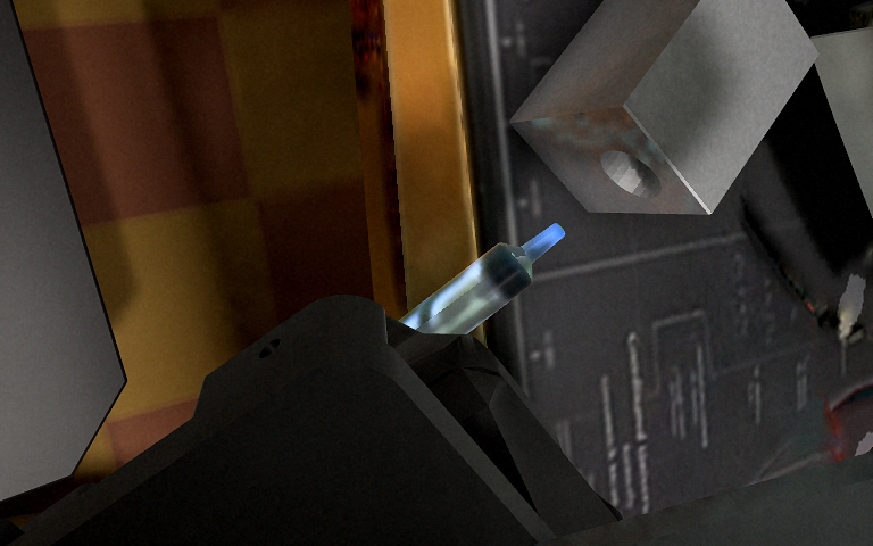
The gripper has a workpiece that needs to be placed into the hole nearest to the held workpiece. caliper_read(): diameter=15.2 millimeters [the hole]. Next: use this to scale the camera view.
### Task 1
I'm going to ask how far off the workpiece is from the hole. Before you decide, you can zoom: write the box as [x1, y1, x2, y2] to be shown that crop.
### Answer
[300, 0, 730, 430]
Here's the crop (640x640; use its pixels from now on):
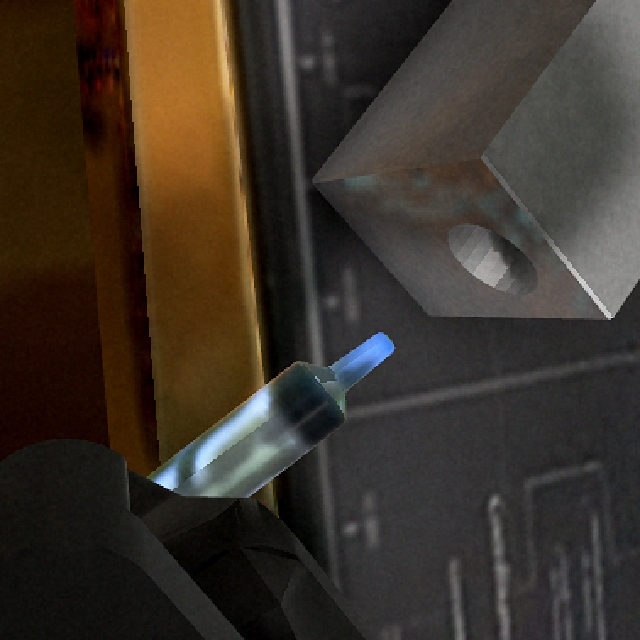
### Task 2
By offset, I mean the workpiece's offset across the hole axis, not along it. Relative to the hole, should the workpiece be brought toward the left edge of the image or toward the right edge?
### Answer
It should be brought toward the right edge.
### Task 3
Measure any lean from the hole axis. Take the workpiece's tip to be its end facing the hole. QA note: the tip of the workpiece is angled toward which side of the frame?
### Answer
Right
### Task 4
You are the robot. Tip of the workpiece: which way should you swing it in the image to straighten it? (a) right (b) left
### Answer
b
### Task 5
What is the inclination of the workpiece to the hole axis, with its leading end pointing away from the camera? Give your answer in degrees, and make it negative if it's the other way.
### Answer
-13
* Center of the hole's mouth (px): (492, 260)
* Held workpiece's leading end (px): (389, 339)
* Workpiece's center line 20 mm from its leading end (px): (278, 424)
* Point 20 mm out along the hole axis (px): (418, 362)
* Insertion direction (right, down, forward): [0.59, -0.77, 0.25]
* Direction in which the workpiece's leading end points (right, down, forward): [0.79, -0.61, -0.01]
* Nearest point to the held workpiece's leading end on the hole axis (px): (418, 363)
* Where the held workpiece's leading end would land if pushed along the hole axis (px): (464, 236)
